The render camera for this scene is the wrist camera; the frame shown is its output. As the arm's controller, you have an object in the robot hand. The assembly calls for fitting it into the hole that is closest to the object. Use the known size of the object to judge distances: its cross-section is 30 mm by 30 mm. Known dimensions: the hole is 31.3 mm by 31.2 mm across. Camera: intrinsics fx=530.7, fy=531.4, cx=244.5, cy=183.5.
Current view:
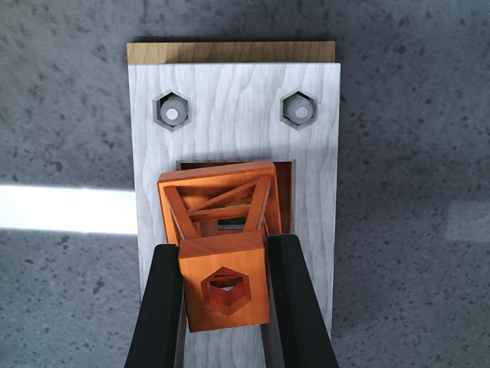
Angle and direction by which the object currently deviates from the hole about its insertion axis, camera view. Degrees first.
6.1° counterclockwise

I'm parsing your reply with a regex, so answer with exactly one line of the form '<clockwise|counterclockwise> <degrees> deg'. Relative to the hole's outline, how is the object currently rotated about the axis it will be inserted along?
counterclockwise 6.1 deg

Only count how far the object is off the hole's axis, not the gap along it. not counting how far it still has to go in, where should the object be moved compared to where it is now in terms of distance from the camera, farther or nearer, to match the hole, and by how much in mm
farther, 1.2 mm

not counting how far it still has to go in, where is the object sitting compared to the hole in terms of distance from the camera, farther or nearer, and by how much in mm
nearer, 1.2 mm

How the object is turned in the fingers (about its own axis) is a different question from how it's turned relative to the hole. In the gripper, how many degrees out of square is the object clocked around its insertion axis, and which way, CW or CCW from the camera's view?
6.7° CCW

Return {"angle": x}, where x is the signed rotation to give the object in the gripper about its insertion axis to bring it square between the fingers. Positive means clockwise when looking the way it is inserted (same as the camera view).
{"angle": 6.7}

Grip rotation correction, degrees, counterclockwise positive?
-6.7°

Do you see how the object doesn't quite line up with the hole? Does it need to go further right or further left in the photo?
It needs to go further right.

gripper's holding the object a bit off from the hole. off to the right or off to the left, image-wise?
to the left

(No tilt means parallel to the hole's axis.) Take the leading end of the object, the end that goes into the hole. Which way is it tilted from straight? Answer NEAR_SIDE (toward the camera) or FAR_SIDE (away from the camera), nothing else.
NEAR_SIDE
